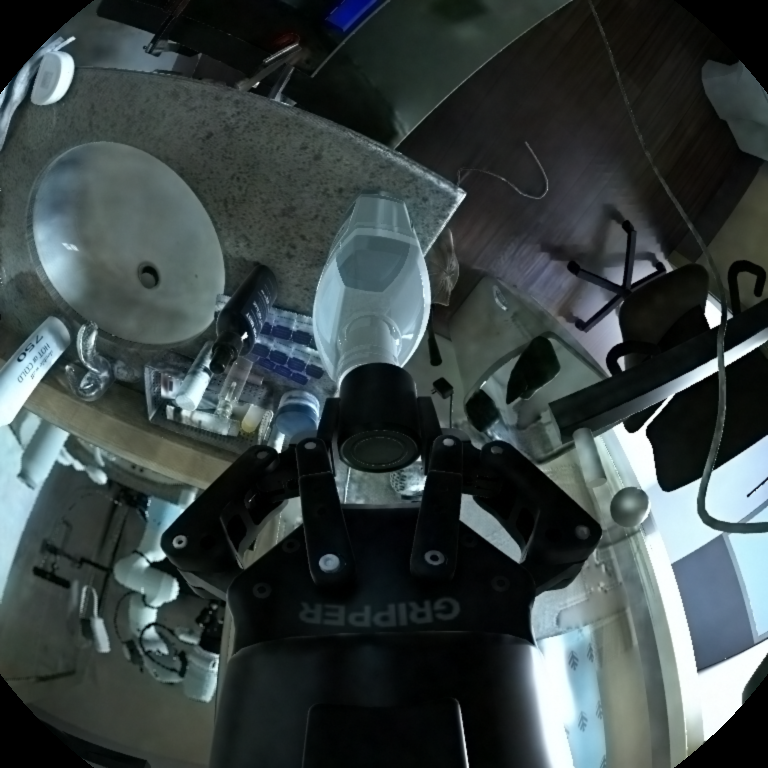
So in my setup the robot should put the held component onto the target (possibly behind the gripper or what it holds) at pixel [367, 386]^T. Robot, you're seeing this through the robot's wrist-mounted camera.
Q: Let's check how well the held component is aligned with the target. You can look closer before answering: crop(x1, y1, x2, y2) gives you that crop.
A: crop(310, 310, 470, 470)
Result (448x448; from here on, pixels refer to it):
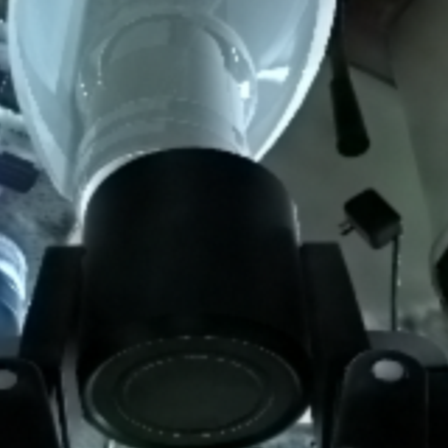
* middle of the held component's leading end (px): (190, 224)
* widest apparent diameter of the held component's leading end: 212 px
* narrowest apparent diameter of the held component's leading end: 146 px
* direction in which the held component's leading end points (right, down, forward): [-0.02, -0.71, 0.71]
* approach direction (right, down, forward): [-0.02, -0.69, 0.73]
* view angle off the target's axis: 44 deg
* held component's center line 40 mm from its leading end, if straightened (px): (192, 393)
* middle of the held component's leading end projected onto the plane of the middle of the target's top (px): (190, 218)
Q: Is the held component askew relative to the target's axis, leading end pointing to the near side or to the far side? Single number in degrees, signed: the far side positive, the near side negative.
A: -2
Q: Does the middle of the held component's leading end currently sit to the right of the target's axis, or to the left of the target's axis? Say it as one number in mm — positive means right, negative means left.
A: 5.5
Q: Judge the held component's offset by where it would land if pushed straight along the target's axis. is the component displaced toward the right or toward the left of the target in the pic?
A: toward the right
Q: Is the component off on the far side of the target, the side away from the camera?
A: Yes
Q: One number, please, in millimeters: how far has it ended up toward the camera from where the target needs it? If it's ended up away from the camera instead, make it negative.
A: -1.4 mm
